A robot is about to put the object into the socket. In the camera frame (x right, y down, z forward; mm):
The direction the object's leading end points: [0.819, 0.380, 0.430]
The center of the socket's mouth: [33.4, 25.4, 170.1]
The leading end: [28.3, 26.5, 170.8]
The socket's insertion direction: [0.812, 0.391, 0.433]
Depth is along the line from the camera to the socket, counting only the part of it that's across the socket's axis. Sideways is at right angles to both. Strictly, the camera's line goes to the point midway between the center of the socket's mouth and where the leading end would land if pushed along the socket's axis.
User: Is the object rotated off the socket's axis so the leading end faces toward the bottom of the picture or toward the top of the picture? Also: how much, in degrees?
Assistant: up, 1°
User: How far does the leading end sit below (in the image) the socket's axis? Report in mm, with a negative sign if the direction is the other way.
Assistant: 3.1
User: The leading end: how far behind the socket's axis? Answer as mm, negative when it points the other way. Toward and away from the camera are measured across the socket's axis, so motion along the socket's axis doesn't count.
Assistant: 2.7
